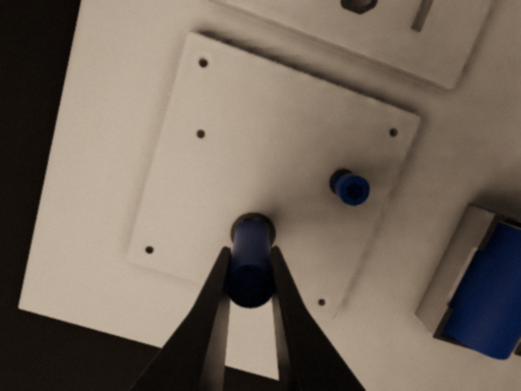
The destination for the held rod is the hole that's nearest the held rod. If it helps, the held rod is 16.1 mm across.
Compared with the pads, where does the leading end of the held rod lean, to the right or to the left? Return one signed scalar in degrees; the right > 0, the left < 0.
0.0
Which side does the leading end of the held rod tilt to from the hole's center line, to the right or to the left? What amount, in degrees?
0.5 deg right
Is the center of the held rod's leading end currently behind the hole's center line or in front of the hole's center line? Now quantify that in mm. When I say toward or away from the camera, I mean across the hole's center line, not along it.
0.1 mm in front
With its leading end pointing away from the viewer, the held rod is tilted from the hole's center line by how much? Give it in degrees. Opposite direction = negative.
-0.8
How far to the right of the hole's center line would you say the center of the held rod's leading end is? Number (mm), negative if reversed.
-0.6
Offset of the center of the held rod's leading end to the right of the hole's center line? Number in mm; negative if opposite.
-0.6
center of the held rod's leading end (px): [251, 235]
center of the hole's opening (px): [253, 234]
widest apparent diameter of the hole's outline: 35 px
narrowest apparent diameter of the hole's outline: 33 px
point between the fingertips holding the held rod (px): [248, 250]
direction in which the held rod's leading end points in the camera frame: [-0.01, -0.23, 0.97]
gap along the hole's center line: 1.3 mm
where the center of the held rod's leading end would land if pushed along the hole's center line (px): [251, 234]
